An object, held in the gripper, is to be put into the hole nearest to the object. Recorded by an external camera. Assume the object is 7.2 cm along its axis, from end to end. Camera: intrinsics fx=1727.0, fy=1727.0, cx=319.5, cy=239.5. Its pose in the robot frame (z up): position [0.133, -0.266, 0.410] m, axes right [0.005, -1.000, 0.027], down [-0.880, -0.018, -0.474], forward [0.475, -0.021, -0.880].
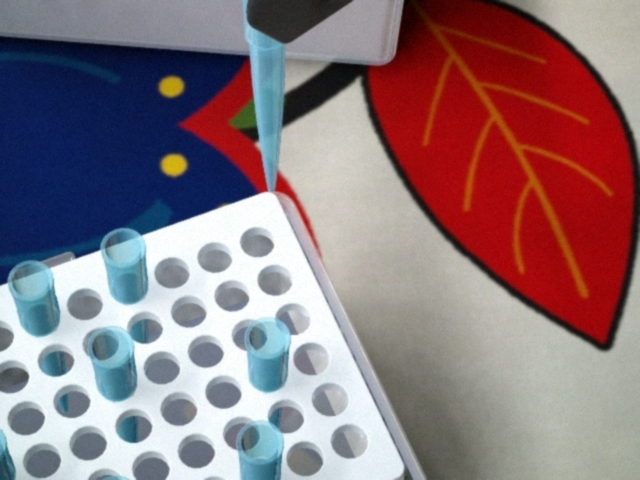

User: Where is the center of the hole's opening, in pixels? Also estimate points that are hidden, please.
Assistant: (257, 241)

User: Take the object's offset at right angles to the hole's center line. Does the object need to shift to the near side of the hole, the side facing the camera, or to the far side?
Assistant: near

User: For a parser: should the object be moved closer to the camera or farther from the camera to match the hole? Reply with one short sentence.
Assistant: It should be moved closer to the camera.

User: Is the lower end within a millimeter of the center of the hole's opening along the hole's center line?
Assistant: no

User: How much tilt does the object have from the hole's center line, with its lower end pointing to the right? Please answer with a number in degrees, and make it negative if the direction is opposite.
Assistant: 1.0

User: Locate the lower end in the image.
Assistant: (271, 190)

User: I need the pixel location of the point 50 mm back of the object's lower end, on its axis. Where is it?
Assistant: (267, 40)

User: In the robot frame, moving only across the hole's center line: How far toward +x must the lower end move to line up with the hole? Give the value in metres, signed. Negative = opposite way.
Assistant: -0.0008

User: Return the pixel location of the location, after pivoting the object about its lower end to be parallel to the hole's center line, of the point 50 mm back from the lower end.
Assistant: (272, 60)

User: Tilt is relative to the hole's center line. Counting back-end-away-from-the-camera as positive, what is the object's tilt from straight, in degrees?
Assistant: 5.7 degrees

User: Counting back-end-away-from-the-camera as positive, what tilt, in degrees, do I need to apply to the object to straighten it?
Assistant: -5.7 degrees

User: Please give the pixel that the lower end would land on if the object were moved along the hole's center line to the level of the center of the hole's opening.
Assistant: (271, 239)

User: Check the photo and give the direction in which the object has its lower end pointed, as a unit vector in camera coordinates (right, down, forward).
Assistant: [-0.01, 0.56, 0.83]

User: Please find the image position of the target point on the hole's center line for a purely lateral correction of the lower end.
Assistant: (257, 193)

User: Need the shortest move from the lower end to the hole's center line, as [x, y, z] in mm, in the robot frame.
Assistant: [-0.8, 3.1, 0.0]

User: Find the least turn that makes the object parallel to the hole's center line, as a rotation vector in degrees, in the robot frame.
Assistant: [1, -6, 0]

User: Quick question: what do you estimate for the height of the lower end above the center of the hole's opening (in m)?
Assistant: 0.0225 m

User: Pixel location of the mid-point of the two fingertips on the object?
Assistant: (255, 13)
